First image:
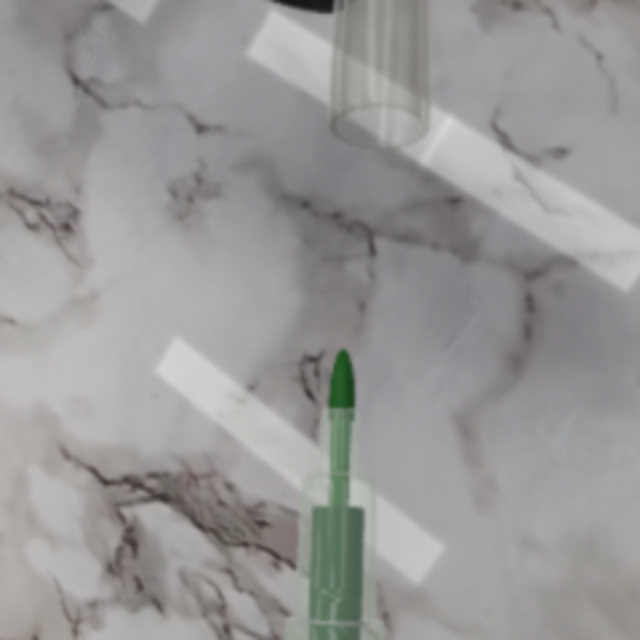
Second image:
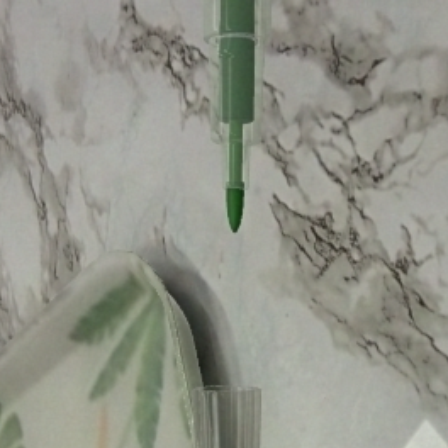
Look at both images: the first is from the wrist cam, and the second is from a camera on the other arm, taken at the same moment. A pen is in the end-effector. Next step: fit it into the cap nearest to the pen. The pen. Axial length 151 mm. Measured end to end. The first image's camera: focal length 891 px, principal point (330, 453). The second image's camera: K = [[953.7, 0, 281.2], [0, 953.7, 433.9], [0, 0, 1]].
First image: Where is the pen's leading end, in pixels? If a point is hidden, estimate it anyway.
(343, 348)
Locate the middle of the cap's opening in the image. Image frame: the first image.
(379, 128)
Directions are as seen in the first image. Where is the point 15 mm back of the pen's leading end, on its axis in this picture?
(338, 497)
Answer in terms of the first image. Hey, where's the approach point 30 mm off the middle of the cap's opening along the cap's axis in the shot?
(373, 416)
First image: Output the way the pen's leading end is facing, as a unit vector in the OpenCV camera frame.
[0.03, -0.99, 0.10]
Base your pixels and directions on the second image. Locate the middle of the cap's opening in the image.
(227, 388)
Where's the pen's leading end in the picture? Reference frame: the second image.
(234, 233)
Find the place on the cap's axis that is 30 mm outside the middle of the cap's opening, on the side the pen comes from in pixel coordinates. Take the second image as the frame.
(227, 188)
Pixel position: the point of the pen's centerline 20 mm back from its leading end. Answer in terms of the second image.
(236, 91)
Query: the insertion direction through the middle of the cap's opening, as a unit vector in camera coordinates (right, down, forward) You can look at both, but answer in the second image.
[-0.01, 0.99, 0.13]
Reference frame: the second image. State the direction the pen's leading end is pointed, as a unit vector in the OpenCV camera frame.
[-0.02, 0.99, 0.13]
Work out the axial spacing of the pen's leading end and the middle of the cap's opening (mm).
23.2
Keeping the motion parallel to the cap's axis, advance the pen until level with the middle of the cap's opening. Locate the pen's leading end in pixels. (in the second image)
(234, 390)
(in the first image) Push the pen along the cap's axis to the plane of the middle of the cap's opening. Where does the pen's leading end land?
(348, 128)
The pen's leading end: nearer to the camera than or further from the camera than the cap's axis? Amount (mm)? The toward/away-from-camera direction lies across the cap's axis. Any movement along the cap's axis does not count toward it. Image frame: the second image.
2.9 mm nearer
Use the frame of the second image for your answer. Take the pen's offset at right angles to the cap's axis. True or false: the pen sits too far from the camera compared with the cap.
False
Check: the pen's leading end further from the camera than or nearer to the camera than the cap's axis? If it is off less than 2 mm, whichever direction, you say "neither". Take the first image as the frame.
neither
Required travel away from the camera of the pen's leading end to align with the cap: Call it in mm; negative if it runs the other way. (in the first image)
-0.2
